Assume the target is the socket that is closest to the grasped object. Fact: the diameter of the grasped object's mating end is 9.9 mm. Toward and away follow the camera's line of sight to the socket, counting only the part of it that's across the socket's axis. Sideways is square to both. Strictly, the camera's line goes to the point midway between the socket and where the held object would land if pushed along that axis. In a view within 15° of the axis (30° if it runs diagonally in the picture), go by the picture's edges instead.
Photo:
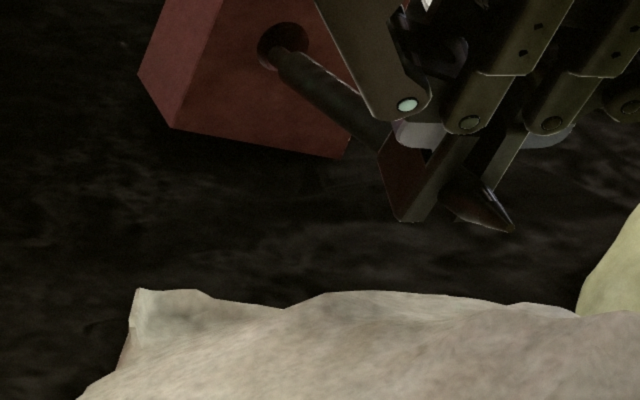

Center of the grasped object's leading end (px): (277, 56)
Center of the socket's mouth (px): (282, 46)
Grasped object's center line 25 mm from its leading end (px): (311, 81)
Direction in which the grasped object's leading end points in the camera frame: [-0.38, -0.32, 0.87]
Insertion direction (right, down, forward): [-0.35, -0.51, 0.79]
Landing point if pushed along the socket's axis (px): (270, 46)
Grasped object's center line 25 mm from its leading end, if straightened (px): (308, 98)
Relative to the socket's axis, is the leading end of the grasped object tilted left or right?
Left
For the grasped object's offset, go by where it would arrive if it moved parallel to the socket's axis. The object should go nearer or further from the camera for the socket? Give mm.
Further, 2.6 mm.
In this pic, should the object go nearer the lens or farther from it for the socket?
Farther
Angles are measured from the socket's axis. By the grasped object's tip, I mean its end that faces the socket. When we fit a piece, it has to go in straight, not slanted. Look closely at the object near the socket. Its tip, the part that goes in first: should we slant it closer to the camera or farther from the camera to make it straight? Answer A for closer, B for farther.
A
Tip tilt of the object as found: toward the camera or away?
As found, the tip is tilted 9° away from the camera.
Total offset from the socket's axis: 3.8 mm
